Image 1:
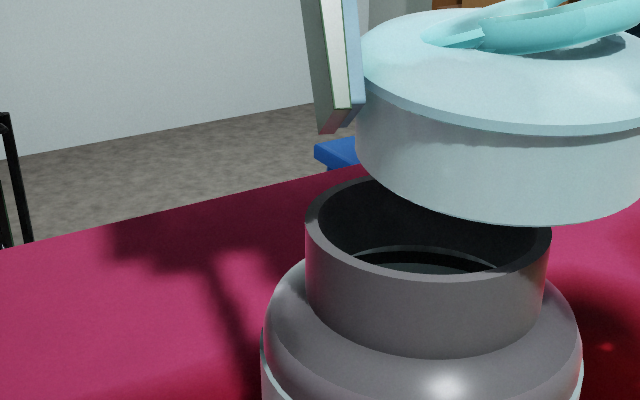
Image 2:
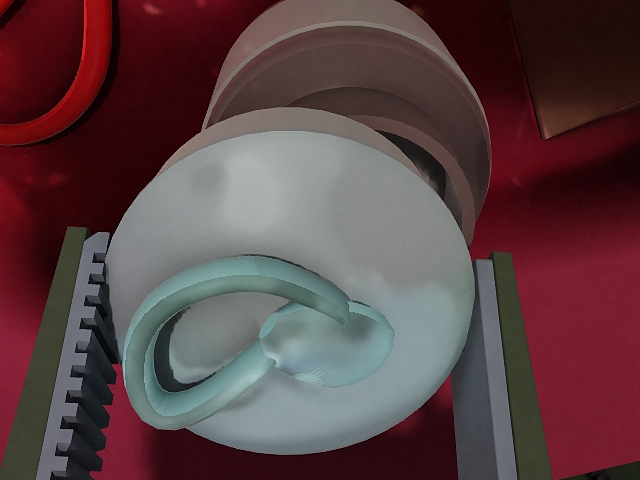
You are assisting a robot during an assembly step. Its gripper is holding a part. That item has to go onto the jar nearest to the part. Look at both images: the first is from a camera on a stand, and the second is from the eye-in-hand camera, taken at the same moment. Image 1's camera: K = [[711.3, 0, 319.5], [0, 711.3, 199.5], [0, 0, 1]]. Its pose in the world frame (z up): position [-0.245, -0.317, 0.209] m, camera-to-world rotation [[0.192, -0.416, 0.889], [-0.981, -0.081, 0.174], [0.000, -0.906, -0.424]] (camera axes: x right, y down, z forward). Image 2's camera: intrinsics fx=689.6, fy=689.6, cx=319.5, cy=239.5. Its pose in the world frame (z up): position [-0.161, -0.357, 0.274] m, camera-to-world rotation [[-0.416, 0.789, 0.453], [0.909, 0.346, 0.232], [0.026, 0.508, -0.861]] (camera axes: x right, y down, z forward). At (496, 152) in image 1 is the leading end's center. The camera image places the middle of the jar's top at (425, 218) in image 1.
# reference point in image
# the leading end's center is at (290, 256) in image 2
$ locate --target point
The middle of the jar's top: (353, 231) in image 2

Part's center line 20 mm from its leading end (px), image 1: (509, 67)
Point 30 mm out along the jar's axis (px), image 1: (434, 94)
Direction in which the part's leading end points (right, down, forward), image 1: [-0.01, 0.86, 0.51]
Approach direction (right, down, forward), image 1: [0.00, 0.91, 0.42]
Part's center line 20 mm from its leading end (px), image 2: (290, 305)
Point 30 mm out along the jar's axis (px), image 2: (363, 307)
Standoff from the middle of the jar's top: 16.6 mm
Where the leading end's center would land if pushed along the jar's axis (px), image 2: (291, 218)
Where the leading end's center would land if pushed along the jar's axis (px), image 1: (489, 218)
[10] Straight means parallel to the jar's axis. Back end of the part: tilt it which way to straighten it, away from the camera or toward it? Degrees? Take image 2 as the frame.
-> Away from the camera, 5.5°
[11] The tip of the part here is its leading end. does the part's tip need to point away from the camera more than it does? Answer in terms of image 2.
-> no
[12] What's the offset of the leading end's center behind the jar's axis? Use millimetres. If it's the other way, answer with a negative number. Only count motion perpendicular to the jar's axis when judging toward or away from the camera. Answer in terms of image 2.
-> -4.4
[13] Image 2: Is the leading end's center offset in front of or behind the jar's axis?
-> In front
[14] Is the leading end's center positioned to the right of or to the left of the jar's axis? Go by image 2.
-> Left
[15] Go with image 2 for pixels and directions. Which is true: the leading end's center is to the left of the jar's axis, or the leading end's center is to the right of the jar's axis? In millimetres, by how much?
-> Left, 14.1 mm
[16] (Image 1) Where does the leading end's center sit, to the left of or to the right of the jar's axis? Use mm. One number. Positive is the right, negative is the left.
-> 14.5
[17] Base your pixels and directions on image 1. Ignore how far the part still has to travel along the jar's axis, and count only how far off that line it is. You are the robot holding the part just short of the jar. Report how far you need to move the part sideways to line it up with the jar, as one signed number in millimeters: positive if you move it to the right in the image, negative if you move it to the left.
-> -14.5 mm
